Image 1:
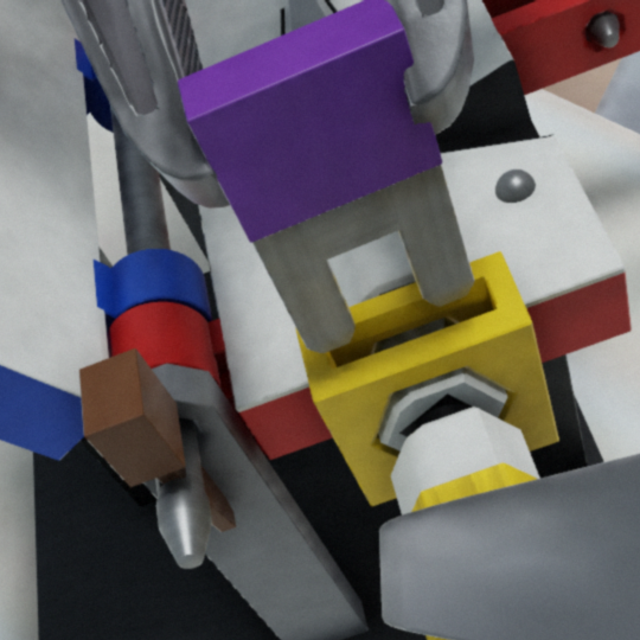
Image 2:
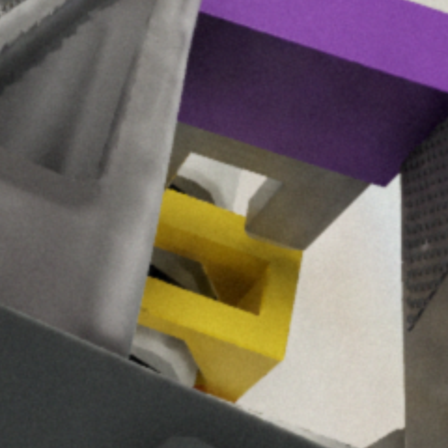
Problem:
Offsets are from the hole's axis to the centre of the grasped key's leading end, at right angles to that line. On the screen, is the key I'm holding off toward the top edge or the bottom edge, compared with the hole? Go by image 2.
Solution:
top
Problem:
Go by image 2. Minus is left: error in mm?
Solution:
2.6 mm
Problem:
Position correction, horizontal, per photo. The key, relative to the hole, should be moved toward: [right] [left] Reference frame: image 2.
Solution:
Left
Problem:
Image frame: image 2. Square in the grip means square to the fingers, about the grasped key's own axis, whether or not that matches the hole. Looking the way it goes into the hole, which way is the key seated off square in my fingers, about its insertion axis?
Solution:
Counterclockwise
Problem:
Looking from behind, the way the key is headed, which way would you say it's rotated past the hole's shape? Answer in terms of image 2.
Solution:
Counterclockwise.
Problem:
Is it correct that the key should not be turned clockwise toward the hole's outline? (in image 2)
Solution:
No
